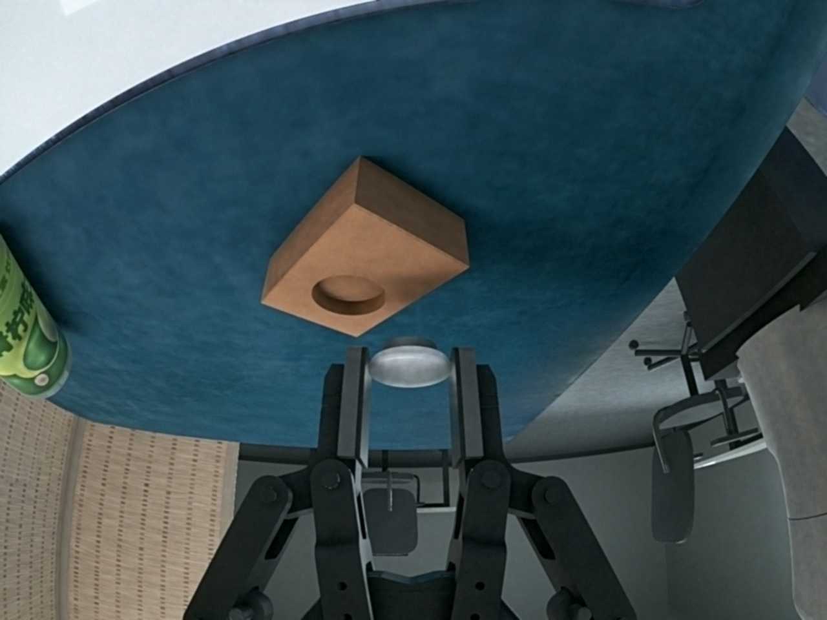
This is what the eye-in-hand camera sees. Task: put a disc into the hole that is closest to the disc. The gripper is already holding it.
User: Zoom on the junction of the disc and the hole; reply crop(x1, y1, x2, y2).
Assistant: crop(220, 130, 590, 500)
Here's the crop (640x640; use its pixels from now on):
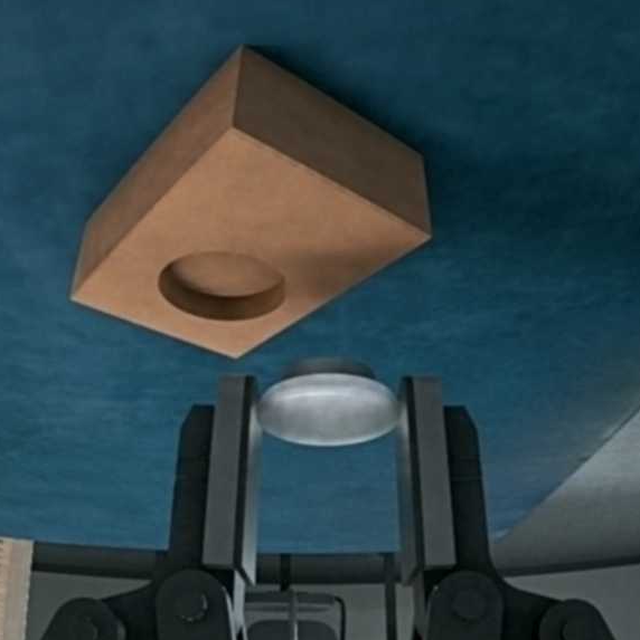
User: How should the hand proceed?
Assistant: Shift the disc 23.1 mm to the left and 7.8 mm further from the camera. Then guide it straight in.
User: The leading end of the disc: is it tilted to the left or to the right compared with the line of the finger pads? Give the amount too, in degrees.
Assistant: Left, 1 deg
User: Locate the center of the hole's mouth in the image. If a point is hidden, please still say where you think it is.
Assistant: (222, 288)
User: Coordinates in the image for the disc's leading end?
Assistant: (328, 379)
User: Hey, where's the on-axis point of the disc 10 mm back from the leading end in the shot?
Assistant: (328, 425)
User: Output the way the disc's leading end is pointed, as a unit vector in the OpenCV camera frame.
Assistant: [-0.01, -0.86, 0.51]
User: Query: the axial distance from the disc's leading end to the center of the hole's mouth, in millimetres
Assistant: 25.2 mm
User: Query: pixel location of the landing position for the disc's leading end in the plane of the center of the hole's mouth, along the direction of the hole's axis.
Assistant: (326, 273)
